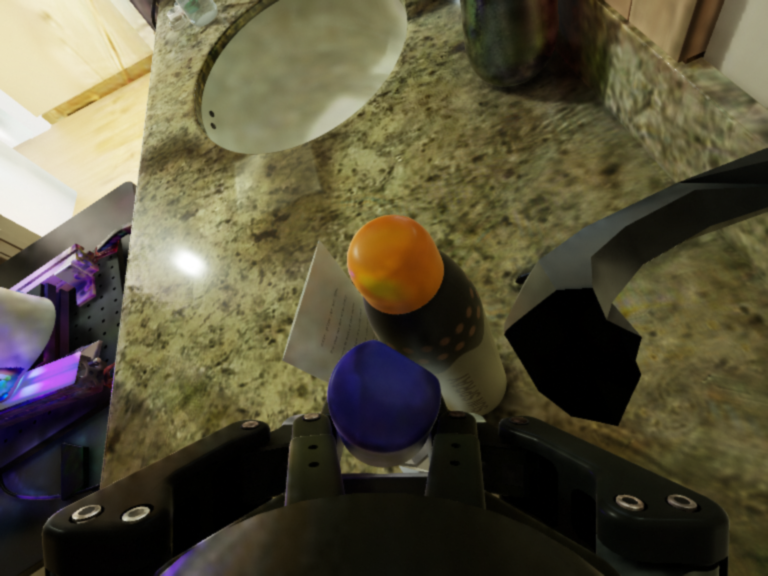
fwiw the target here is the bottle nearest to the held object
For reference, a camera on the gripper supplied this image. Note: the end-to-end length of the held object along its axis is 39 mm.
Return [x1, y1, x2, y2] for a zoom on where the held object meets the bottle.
[230, 300, 460, 530]
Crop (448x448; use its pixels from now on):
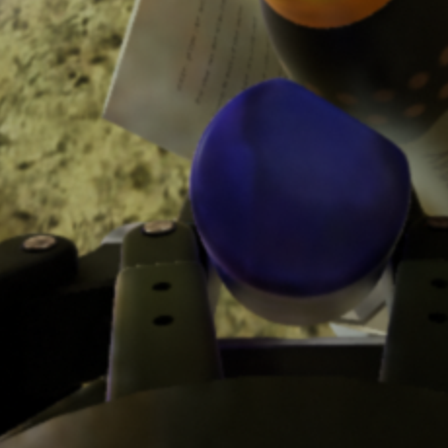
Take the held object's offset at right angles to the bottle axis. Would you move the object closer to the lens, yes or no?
Yes
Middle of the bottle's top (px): (348, 270)
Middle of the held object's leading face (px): (300, 227)
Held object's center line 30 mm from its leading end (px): (300, 189)
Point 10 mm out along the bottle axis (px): (336, 264)
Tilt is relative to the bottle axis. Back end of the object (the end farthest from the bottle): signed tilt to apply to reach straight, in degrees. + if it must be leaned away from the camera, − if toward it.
15.9°
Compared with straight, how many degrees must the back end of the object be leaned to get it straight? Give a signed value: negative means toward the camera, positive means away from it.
+15.9°
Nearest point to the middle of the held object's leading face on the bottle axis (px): (301, 246)
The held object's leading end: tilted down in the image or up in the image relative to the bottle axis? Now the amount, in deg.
Down, 9.3°
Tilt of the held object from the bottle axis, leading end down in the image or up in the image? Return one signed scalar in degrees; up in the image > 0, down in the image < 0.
-9.3
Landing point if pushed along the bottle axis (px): (347, 254)
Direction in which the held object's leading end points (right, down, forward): [0.00, 0.48, 0.88]
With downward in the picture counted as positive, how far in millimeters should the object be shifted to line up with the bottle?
+3 mm
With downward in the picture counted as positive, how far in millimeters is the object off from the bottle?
-3 mm
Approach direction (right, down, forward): [0.32, 0.45, 0.84]
